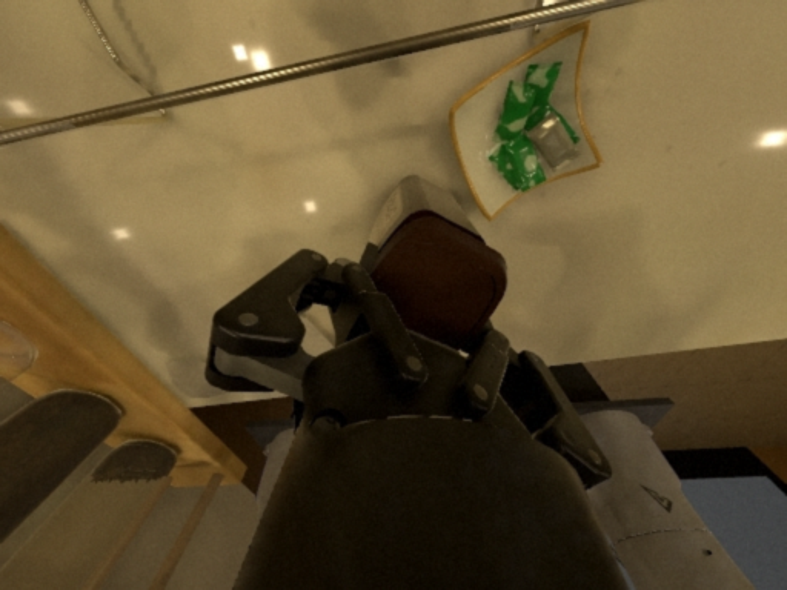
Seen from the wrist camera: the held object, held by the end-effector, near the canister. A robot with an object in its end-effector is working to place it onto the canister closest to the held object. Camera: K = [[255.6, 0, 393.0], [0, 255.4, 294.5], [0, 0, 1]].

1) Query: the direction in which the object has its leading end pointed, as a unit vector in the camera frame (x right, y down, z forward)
[0.12, -0.59, 0.80]
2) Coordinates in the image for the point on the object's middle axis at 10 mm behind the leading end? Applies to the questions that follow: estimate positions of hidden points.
(417, 314)
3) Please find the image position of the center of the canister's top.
(415, 286)
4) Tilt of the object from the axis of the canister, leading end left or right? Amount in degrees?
Right, 7°
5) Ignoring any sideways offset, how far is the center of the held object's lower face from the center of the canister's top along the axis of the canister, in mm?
18 mm
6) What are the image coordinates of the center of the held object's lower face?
(418, 303)
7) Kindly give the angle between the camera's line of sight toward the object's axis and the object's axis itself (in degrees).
38°
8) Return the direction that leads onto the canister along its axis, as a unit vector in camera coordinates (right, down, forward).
[0.00, -0.58, 0.82]
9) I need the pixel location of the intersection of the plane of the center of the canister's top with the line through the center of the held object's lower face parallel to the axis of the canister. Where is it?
(416, 286)
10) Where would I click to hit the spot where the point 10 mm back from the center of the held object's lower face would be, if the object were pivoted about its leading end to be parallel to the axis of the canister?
(420, 314)
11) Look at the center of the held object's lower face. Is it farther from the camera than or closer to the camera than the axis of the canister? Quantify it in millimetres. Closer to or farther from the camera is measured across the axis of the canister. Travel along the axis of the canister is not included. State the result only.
Farther, 1 mm
